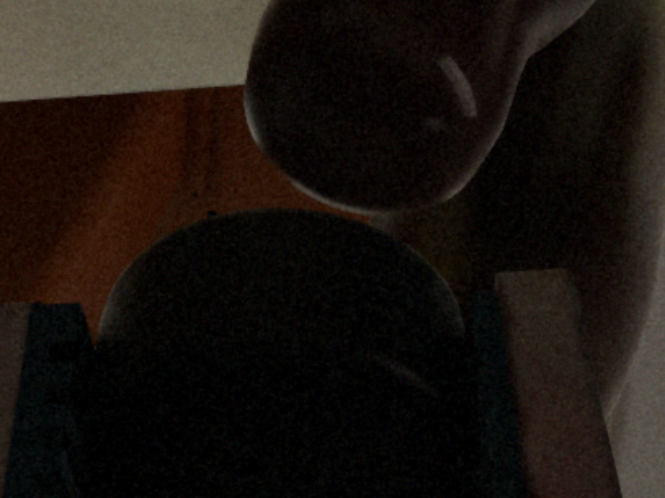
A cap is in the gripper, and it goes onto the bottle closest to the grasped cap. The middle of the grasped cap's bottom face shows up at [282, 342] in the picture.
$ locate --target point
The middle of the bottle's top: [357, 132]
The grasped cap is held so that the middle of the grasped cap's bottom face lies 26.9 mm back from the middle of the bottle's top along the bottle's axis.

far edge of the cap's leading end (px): [241, 453]
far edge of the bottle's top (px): [328, 207]
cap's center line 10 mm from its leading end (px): [278, 430]
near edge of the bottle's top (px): [390, 48]
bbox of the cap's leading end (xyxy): [101, 203, 464, 457]
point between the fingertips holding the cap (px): [279, 382]
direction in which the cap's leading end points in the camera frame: [0.03, -0.70, 0.71]
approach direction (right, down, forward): [0.27, -0.68, 0.68]
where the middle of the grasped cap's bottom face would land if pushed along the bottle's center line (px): [355, 154]
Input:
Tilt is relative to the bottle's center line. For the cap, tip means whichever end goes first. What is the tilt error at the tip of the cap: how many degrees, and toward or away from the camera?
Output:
4° away from the camera
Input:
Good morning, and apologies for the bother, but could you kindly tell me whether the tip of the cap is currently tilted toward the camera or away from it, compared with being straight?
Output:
Away
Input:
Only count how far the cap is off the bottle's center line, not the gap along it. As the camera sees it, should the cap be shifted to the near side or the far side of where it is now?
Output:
the near side
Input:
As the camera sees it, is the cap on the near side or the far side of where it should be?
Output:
the far side
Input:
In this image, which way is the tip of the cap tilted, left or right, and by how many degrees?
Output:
Left, 13 degrees
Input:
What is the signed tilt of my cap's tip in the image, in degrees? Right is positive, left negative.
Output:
-13°
